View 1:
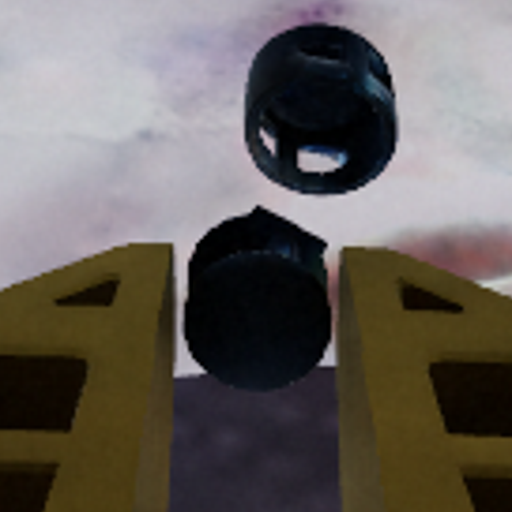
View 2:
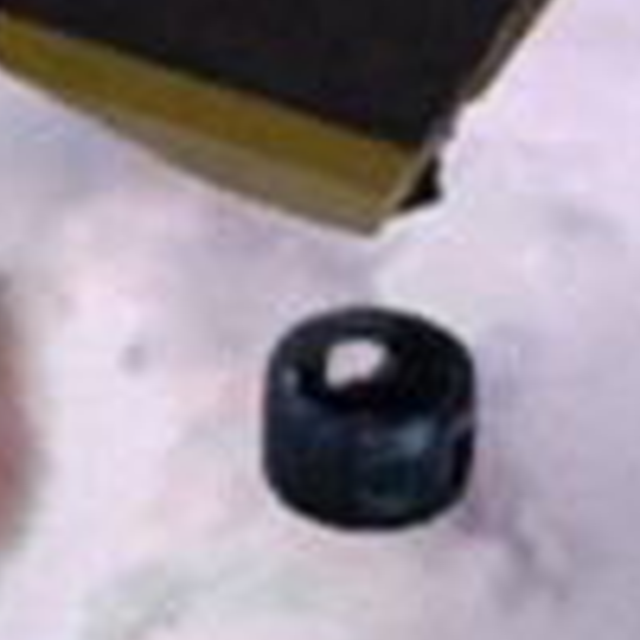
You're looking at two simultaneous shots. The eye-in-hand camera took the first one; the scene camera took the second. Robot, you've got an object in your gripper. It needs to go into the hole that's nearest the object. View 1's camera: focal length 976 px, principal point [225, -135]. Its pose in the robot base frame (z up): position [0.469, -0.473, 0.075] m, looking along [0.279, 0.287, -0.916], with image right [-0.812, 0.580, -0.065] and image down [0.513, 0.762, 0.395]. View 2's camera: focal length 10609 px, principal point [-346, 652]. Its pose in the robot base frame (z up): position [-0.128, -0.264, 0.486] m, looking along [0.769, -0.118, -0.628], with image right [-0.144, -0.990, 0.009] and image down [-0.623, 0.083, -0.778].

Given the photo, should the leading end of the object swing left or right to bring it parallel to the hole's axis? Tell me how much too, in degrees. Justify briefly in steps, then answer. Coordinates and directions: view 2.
Leading end at [354, 159]
10 mm back along its center line: [386, 66]
If it were straight, that would be at [361, 53]
The difference has a component of 25.6 px right
At about 13.22 px/mm, that's 25.6 / 13.22 = 1.9 mm
Its tail end leans asin(1.9 / 10) = 11° that way, so its leading end points left
Answer: Right, 11°
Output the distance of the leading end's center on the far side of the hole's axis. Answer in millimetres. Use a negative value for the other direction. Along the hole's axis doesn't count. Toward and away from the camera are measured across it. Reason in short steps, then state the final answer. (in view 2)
View 2: leading end at [354, 159], hole at [372, 366]
View 1: leading end at [257, 275], hole at [320, 139]
Let g be the gap along the axis, d the offset away from view 2's camera, and s the offset to the right in view 2
s ≈ -2.3 mm
In view 2 it looks 15.7 mm out along the axis: 0.8 g + 0.6 d = 15.7
In view 1 it looks -6.4 mm across the axis (right is positive): -0.95 d - 0.31 s = -6.4
Solving: g = 14.0 mm, d = 7.5 mm
Answer: 7.5
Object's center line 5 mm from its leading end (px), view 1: [257, 309]
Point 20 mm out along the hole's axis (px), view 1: [326, 290]
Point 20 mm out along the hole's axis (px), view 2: [385, 156]
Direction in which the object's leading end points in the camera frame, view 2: [-0.19, 0.67, 0.71]
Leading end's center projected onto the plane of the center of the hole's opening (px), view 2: [345, 306]
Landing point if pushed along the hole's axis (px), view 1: [261, 174]
